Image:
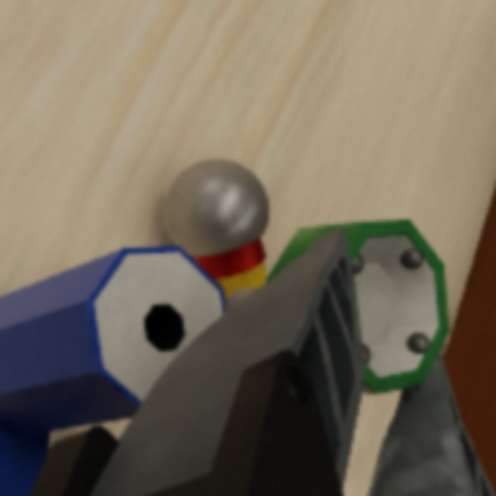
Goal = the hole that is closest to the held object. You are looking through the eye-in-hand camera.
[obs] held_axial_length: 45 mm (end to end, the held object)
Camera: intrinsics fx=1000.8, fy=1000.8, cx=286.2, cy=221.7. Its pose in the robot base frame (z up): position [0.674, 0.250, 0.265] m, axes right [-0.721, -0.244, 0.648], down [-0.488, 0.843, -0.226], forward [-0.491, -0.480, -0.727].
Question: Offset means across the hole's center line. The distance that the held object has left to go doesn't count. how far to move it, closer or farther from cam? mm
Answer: closer, 6.8 mm
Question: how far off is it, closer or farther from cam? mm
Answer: farther, 6.8 mm
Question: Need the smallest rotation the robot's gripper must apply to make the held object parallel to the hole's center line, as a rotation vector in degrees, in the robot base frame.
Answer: [8, 5, 0]
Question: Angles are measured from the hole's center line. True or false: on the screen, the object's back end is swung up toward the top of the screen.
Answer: False
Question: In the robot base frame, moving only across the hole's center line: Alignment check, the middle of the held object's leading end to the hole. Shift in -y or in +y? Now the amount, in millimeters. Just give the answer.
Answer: 4.6 mm +y
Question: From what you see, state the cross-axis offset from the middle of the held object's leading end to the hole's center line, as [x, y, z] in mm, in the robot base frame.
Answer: [5.0, 4.6, 0.0]
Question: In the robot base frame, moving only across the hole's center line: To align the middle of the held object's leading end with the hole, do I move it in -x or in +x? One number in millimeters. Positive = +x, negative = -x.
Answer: 5.0
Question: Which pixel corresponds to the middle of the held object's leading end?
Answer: (234, 306)
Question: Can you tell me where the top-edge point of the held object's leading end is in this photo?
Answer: (231, 291)
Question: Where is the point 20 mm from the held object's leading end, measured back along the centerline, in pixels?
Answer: (298, 305)
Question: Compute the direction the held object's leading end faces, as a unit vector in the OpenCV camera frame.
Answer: [-0.67, 0.07, 0.74]
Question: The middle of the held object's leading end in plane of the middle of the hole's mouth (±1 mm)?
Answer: No
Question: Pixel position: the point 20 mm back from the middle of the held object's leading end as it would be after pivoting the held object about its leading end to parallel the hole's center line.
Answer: (296, 289)
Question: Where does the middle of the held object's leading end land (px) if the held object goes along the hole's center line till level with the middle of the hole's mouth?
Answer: (188, 318)
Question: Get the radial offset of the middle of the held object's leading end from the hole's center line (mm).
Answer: 6.8
